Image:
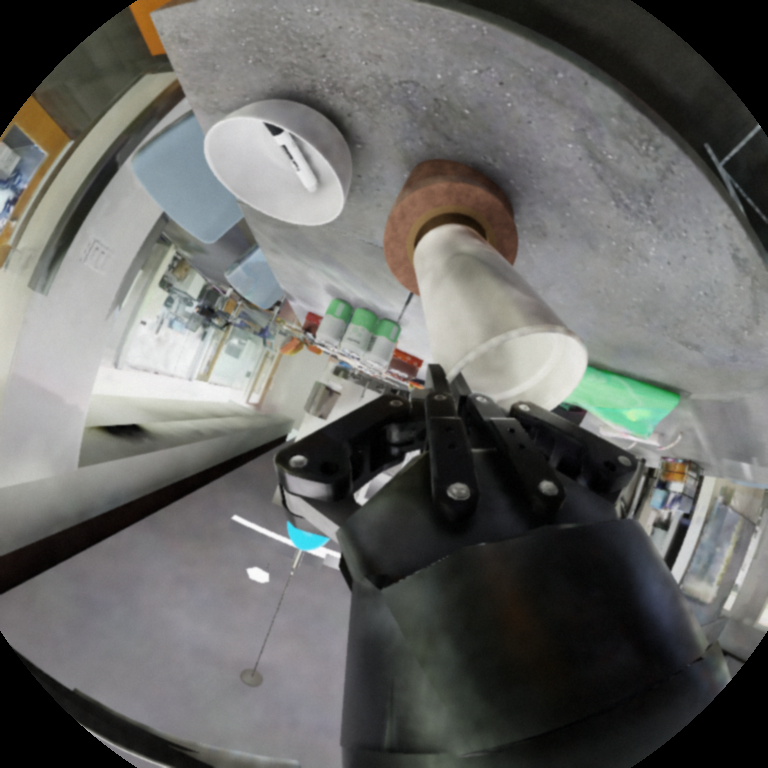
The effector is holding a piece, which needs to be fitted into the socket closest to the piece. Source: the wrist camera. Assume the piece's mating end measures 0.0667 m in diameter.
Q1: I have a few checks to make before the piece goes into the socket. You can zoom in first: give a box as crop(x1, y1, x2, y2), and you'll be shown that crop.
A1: crop(320, 170, 600, 450)
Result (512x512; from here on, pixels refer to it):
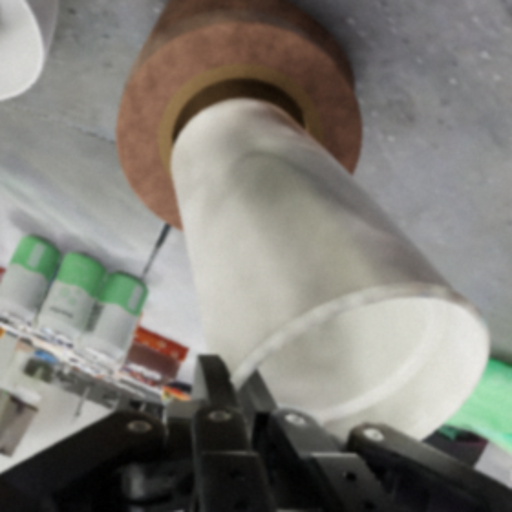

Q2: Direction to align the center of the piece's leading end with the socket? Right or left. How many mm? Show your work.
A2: Leading end at (237, 158), socket at (241, 142)
Gap along the axis ≈ 17.9 mm
Pushed straight in, it lands at (234, 143)
Its miss has a component of 7.5 px left
Scale that way ≈ 1.97 px/mm
Offset = 7.5 / 1.97 = 3.8 mm
Answer: Right, 3.8 mm

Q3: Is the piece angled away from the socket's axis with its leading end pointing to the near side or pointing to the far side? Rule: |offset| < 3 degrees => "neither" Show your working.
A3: Leading end at (237, 158)
50 mm back along its center line: (269, 215)
If it were straight, that would be at (249, 210)
The difference has a component of 10.0 px to the far side
At about 2.07 px/mm, that's 10.0 / 2.07 = 4.8 mm
Its back end leans asin(4.8 / 50) = 6° that way, so its leading end points to the near side
Answer: Near side

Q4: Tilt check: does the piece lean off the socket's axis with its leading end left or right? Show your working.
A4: Leading end at (237, 158)
50 mm back along its center line: (269, 215)
If it were straight, that would be at (249, 210)
The difference has a component of 19.2 px right
At about 2.42 px/mm, that's 19.2 / 2.42 = 7.9 mm
Its back end leans asin(7.9 / 50) = 9° that way, so its leading end points left
Answer: Left
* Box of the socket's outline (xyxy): [172, 77, 309, 200]
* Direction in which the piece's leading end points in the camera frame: [-0.11, -0.78, 0.62]
